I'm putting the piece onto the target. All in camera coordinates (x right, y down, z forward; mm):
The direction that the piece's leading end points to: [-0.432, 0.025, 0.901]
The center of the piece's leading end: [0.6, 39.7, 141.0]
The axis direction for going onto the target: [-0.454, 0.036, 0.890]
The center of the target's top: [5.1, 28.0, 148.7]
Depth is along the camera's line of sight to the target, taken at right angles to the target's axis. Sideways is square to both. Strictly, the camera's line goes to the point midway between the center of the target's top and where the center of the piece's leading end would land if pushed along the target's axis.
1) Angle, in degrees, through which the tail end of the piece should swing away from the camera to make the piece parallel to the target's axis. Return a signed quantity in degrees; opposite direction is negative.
1
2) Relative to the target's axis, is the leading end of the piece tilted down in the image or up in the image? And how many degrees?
1 deg up
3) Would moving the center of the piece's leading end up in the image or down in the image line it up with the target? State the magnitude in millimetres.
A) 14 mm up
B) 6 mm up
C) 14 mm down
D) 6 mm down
A
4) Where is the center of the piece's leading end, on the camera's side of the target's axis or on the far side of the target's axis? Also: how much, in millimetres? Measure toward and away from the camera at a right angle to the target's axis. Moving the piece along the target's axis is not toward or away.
2 mm to the camera's side
